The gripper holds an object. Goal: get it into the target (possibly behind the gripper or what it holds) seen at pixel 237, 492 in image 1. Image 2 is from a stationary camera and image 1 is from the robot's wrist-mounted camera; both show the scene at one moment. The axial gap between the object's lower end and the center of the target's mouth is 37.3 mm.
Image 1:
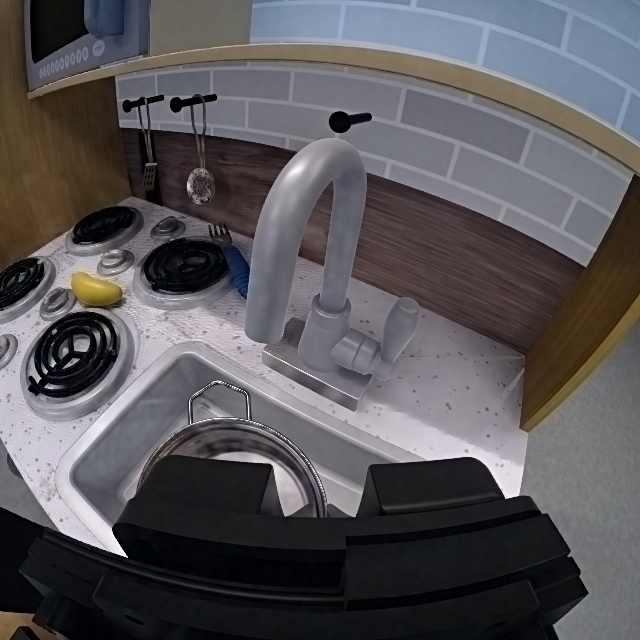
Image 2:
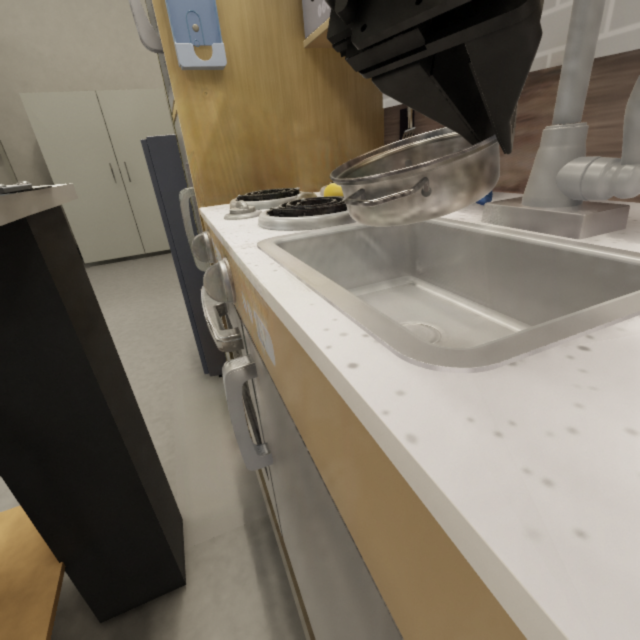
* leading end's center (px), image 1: [238, 512]
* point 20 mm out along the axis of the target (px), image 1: [233, 484]
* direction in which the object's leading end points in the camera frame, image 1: [0.01, 0.55, 0.84]
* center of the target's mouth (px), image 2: [421, 250]
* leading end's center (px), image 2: [420, 201]
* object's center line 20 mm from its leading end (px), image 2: [415, 168]
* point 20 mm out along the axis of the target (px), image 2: [422, 222]
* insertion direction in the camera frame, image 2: [0.09, 0.90, 0.43]
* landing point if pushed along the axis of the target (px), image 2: [418, 260]
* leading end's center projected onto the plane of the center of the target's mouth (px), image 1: [245, 523]
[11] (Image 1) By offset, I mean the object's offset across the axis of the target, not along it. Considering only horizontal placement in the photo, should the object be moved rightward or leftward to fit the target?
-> It should be moved leftward.
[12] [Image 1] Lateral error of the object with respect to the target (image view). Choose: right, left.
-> Right
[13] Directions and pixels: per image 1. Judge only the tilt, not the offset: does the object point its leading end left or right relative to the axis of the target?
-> right
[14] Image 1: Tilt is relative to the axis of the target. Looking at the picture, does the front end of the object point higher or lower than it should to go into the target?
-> higher
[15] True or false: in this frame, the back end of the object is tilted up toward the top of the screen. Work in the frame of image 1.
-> False
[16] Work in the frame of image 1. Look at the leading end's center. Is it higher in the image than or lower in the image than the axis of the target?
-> lower
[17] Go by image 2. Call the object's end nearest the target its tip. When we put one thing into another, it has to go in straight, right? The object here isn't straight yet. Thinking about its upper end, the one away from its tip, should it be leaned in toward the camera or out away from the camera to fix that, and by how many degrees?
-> Out away from the camera, 8 degrees.
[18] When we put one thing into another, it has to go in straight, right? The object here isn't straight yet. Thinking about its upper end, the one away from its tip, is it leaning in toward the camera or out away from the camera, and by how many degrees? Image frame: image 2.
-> In toward the camera, 8 degrees.
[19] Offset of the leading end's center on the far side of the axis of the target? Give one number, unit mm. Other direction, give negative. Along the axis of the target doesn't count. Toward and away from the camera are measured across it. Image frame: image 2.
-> -22.9
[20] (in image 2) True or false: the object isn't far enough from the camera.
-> True
